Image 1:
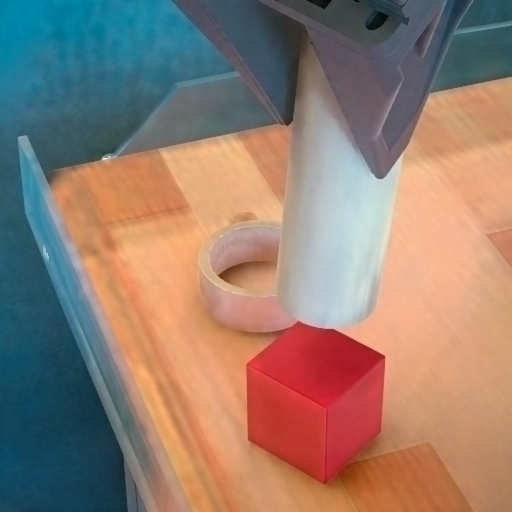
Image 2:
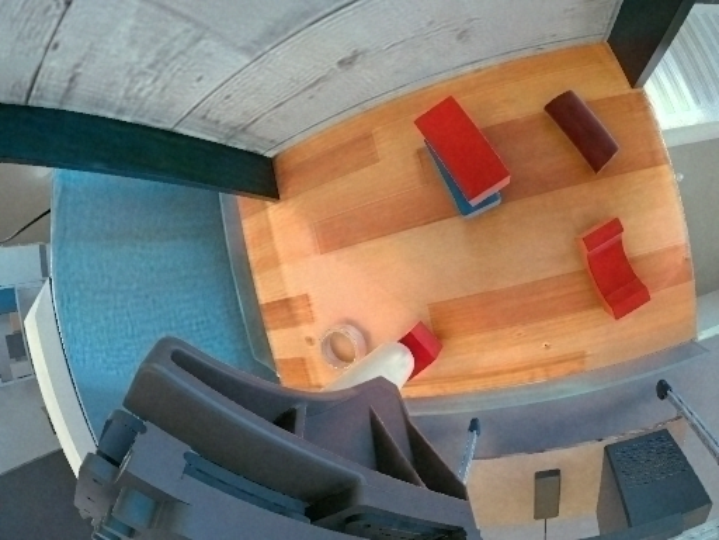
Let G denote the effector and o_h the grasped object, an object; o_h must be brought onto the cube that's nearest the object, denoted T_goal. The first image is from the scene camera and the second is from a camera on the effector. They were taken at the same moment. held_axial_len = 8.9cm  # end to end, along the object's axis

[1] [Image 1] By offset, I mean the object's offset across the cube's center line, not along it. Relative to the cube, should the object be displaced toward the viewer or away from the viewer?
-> Toward the viewer
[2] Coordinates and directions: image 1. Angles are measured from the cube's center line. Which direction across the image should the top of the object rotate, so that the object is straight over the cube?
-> Left
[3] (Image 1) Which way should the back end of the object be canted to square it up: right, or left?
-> It should be canted left.
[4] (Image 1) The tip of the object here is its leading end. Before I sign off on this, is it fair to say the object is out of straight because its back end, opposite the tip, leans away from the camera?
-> No
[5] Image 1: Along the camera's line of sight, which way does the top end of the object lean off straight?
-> Toward the camera
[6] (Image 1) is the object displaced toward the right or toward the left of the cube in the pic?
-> toward the right
